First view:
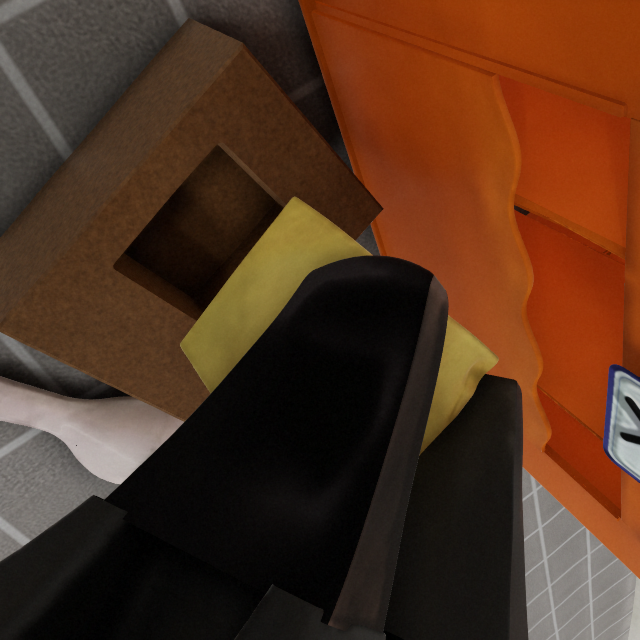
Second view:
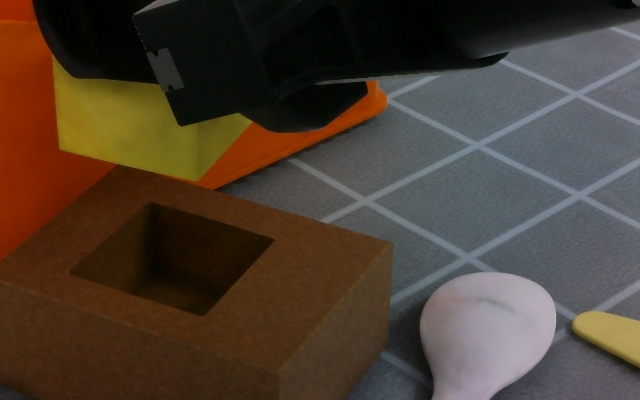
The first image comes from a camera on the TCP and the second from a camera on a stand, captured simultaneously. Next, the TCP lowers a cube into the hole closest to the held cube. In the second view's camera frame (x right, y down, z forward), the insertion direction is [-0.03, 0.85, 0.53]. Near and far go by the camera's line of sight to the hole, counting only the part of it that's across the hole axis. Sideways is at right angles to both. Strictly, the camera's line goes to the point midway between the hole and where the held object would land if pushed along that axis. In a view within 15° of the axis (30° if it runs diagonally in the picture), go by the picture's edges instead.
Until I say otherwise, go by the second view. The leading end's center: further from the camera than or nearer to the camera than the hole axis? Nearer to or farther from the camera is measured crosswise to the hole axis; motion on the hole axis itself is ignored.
Further
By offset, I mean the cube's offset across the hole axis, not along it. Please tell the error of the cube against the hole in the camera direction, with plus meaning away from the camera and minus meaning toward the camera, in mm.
+1 mm
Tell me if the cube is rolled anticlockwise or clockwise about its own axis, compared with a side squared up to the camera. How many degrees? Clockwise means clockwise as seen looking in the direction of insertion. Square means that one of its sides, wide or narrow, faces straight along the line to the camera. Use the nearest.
Clockwise, 28 degrees
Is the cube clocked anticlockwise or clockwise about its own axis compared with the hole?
Anticlockwise
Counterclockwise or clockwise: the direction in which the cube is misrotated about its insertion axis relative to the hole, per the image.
counterclockwise
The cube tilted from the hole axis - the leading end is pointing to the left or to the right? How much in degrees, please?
Right, 1 degree
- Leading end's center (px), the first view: (294, 309)
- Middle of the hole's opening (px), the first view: (221, 247)
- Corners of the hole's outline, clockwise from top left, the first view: (220, 139), (315, 232), (221, 338), (110, 266)
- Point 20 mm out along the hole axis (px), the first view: (258, 287)
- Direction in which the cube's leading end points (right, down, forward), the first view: [-0.50, -0.48, 0.72]
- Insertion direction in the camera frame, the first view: [-0.50, -0.49, 0.71]
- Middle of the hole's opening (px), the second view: (174, 255)
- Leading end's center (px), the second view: (163, 131)
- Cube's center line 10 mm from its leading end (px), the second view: (161, 91)
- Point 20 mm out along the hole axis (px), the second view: (172, 183)
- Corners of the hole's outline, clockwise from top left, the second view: (66, 273), (149, 200), (278, 239), (202, 317)
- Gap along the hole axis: 33 mm
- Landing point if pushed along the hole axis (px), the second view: (166, 253)
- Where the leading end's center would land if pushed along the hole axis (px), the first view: (226, 240)
